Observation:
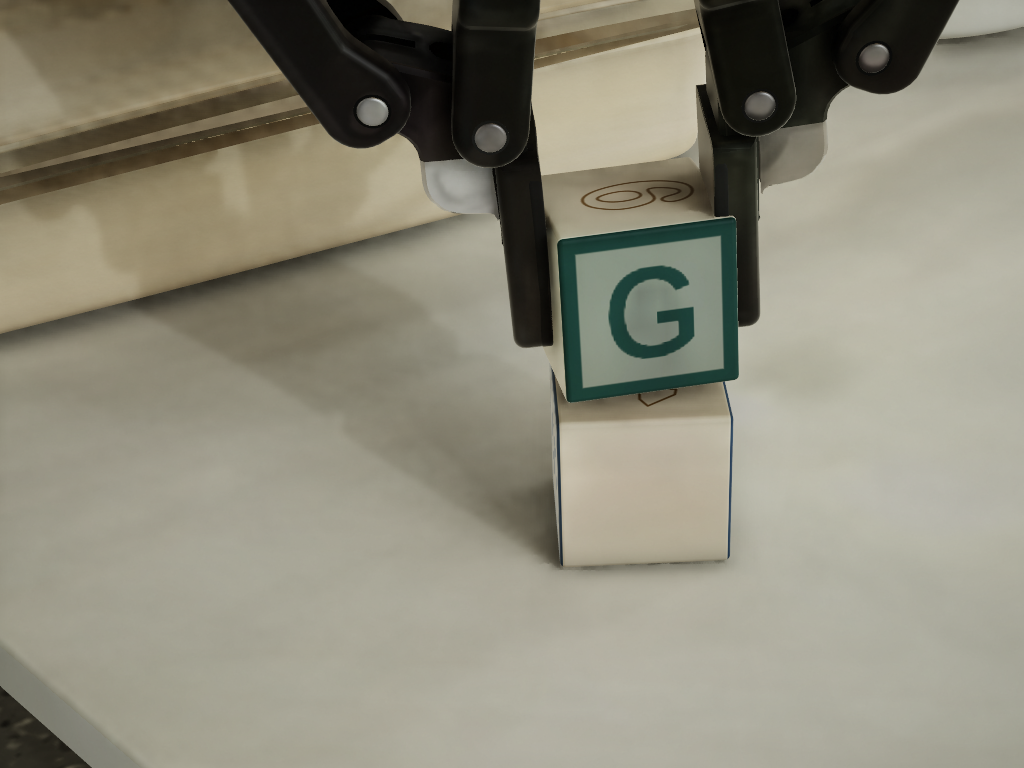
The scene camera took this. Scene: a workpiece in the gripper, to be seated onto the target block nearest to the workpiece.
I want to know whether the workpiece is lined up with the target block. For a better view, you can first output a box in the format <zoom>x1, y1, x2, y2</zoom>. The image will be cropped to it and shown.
<zoom>470, 150, 820, 500</zoom>
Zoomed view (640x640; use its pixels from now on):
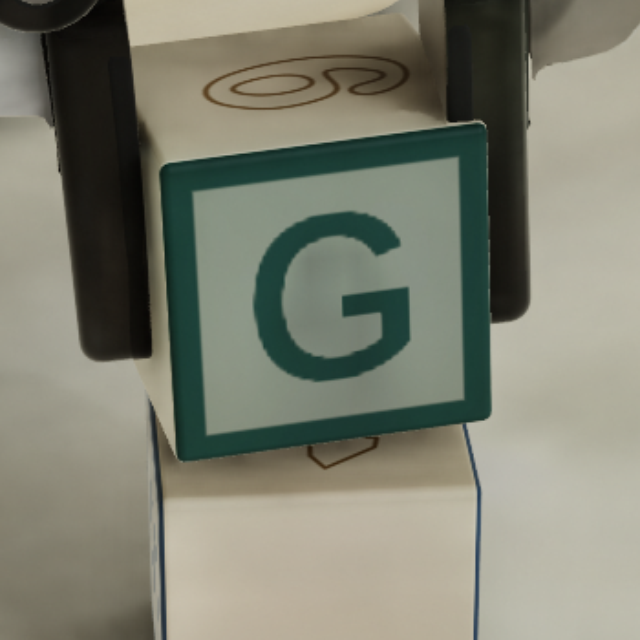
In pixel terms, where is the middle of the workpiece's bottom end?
(300, 376)
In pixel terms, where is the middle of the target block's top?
(307, 412)
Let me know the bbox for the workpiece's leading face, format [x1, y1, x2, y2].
[117, 292, 494, 467]
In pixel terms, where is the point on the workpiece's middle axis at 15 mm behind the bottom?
(294, 232)
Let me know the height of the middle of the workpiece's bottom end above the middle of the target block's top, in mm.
2.9
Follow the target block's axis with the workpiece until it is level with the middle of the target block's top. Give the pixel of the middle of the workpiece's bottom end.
(300, 402)
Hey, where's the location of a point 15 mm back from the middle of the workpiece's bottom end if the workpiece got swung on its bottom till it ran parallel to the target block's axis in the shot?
(299, 237)
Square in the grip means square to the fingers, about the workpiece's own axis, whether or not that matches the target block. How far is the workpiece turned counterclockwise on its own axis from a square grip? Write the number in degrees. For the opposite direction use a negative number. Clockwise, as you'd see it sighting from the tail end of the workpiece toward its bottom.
9
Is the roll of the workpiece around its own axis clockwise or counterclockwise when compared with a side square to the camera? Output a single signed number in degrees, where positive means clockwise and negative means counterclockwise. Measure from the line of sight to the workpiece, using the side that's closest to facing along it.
-12
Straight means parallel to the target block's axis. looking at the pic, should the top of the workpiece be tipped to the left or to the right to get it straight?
right
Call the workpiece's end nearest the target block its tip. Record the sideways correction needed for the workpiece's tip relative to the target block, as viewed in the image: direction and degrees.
Left, 2°
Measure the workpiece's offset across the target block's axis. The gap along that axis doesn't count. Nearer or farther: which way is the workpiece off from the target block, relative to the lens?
Farther
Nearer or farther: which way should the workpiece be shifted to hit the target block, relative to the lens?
Nearer
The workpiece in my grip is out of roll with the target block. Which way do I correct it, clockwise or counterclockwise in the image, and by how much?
Clockwise, by 8°.
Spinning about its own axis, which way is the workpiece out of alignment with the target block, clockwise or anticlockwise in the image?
It's out anticlockwise.
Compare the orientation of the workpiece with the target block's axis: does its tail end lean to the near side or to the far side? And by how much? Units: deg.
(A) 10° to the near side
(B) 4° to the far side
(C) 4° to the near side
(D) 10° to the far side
B
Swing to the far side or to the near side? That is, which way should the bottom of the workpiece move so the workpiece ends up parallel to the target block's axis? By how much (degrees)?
4° to the far side
